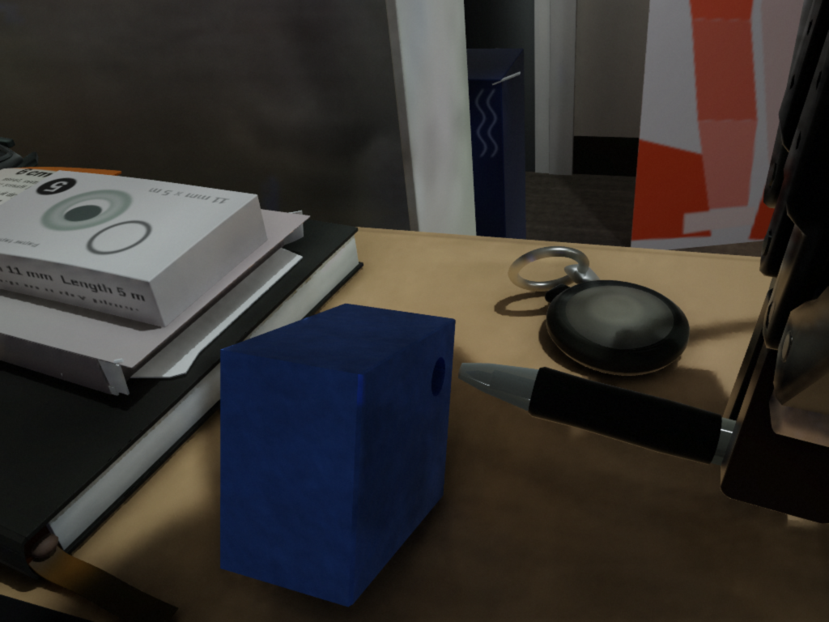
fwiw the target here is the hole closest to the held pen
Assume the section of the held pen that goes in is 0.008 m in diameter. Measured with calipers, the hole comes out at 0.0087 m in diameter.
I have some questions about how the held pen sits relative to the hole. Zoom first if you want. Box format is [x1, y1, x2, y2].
[400, 270, 630, 500]
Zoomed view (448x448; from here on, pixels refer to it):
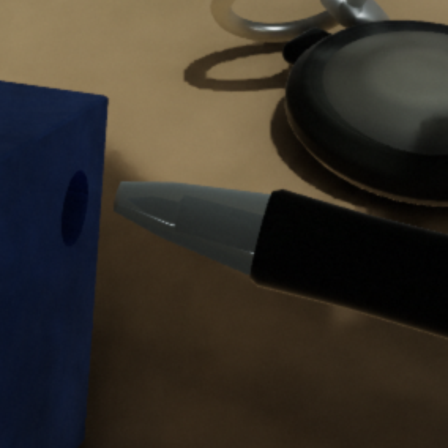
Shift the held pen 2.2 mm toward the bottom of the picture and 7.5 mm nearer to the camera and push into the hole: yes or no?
No. Swing the held pen's back end 5° toward the top of the picture and 7° nearer to the camera, pivoting on its leading end. Then make that move, and slide it straight in.
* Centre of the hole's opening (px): (75, 208)
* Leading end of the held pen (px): (118, 196)
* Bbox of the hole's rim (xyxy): [61, 170, 88, 247]
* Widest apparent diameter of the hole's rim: 78 px
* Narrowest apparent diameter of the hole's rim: 24 px
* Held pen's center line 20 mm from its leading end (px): (287, 242)
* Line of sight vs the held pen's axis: 81°
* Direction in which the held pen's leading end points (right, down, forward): [-0.94, -0.24, 0.24]
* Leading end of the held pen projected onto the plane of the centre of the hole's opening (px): (97, 192)
